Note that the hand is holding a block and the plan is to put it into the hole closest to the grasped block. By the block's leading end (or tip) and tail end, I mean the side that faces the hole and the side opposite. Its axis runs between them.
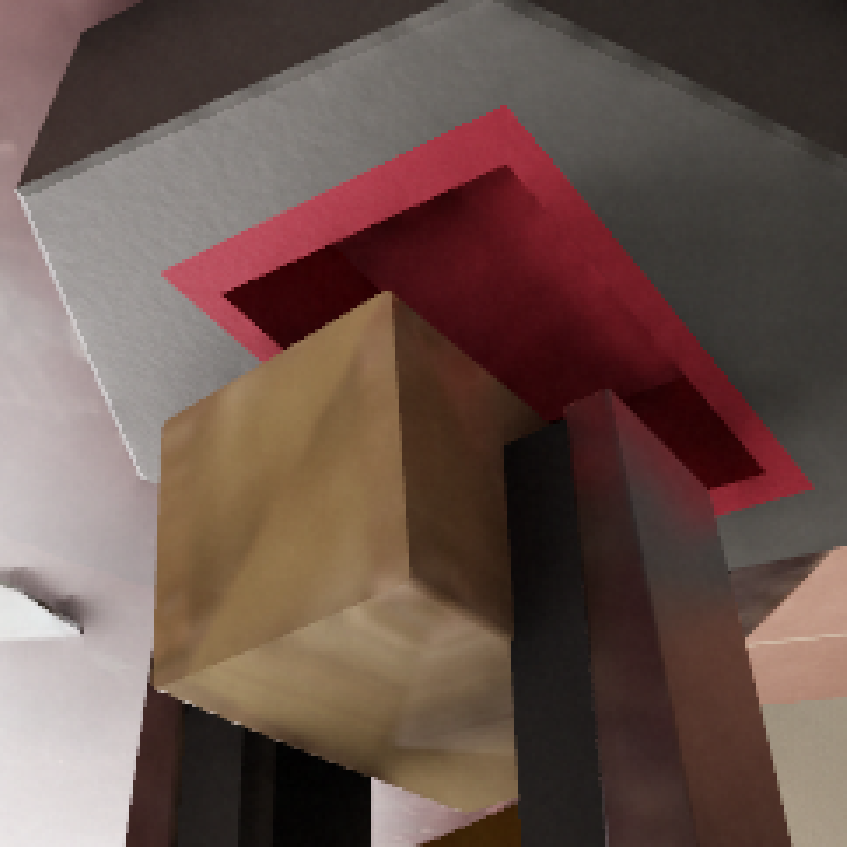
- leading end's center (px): (422, 467)
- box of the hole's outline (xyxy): [234, 163, 759, 544]
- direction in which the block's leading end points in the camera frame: [-0.06, -0.75, 0.66]
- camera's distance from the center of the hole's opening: 15.0 cm
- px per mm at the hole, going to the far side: 5.3
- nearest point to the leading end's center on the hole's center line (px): (501, 454)
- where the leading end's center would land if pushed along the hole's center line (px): (431, 405)
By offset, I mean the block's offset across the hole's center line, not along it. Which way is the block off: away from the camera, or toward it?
away
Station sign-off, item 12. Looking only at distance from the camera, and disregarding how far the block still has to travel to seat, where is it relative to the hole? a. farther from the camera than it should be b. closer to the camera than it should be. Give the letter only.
a
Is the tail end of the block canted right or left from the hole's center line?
right
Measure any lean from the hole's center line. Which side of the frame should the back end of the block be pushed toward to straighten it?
Left
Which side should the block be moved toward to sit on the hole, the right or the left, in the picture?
right
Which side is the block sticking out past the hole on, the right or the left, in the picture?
left
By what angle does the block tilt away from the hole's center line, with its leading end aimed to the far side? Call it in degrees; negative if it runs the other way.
1
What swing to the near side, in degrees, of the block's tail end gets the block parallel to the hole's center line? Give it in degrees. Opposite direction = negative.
-1
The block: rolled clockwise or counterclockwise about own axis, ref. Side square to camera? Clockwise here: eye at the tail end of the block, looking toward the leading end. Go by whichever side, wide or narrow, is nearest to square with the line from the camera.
counterclockwise
